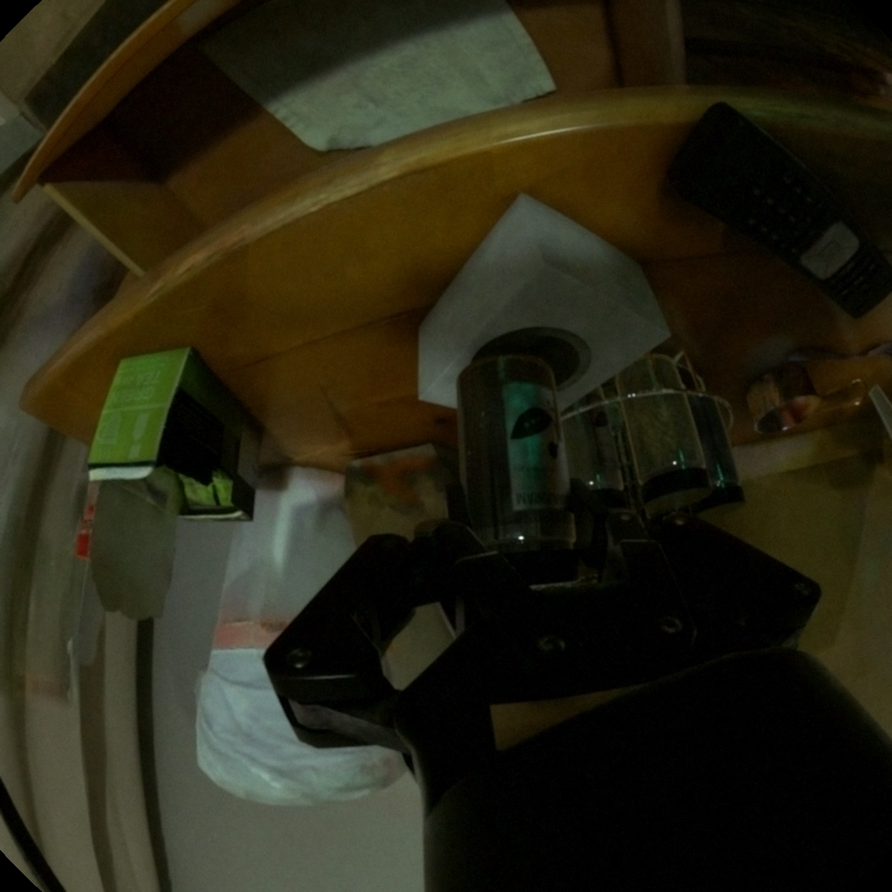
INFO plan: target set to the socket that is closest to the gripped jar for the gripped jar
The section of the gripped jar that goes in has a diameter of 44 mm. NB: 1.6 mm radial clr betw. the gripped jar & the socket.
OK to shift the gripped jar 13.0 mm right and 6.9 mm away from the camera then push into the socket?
No. Tilt the gripped jar's rear end 4 degrees towards the camera, pivoting on its leading end. Then make that move, and guide it straight in.

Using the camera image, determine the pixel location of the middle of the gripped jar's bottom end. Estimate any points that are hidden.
(504, 377)

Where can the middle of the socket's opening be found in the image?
(531, 367)

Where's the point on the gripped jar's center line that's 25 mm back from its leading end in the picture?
(509, 429)

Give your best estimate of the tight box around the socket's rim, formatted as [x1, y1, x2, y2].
[481, 335, 579, 393]

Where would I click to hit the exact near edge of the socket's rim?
(527, 336)

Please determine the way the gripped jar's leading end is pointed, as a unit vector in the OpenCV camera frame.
[-0.04, -0.93, 0.35]

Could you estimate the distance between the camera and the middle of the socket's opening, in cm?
19.8 cm

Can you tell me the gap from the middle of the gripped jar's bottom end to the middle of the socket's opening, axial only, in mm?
8.4

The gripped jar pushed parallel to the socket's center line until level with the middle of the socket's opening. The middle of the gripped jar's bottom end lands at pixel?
(502, 362)
